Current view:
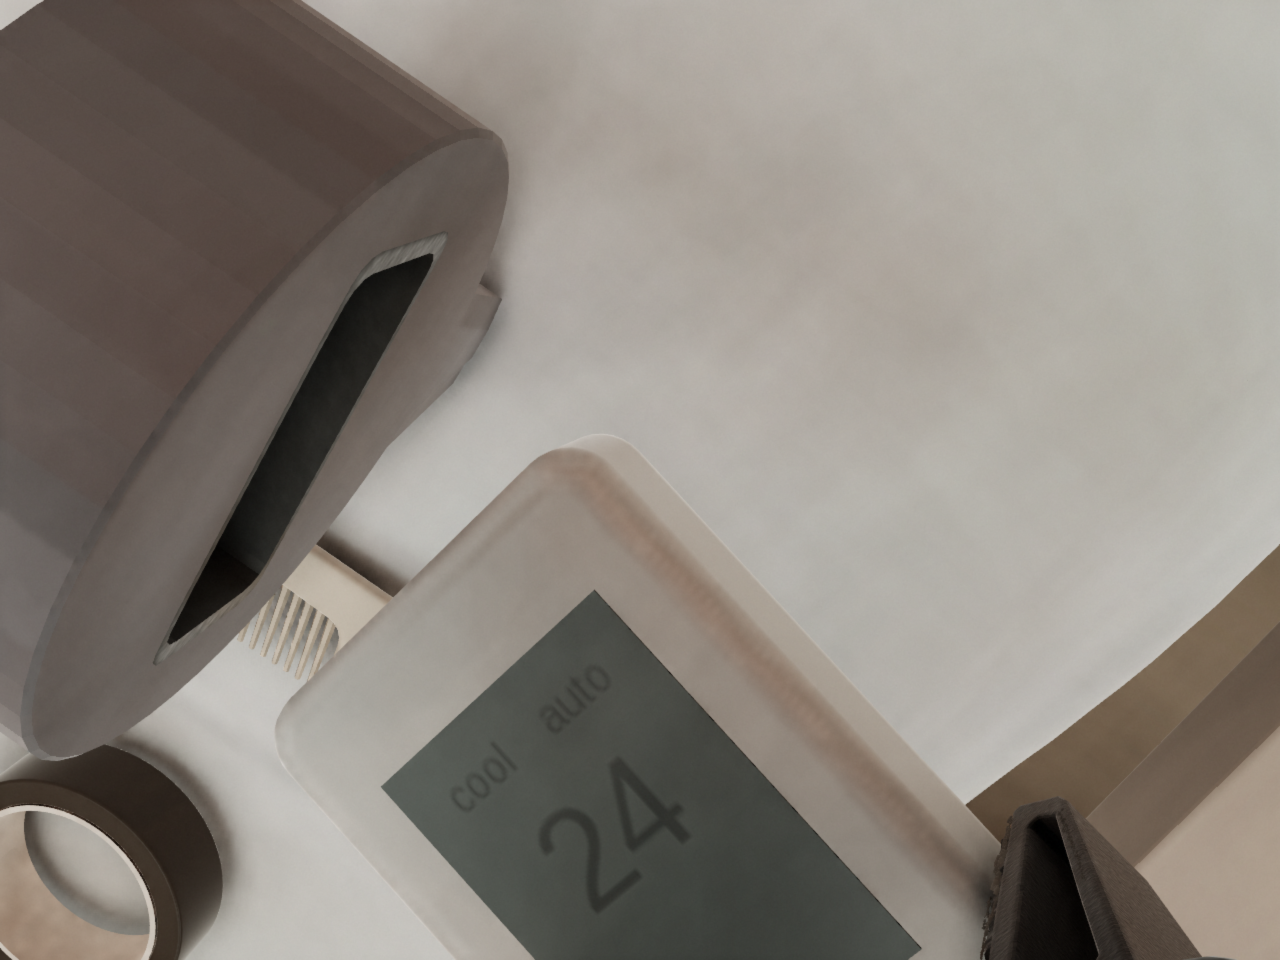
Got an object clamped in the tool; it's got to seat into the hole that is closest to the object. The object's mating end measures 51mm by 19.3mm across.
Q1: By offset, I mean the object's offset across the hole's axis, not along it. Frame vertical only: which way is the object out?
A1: Toward the bottom

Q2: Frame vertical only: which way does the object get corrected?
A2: Toward the top

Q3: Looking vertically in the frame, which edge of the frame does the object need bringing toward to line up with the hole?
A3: The top edge

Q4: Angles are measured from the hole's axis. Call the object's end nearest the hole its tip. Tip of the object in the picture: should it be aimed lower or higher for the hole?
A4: lower

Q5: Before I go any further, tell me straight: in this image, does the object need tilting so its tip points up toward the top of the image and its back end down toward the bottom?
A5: No

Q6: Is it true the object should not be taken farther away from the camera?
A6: No

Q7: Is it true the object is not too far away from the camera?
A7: Yes
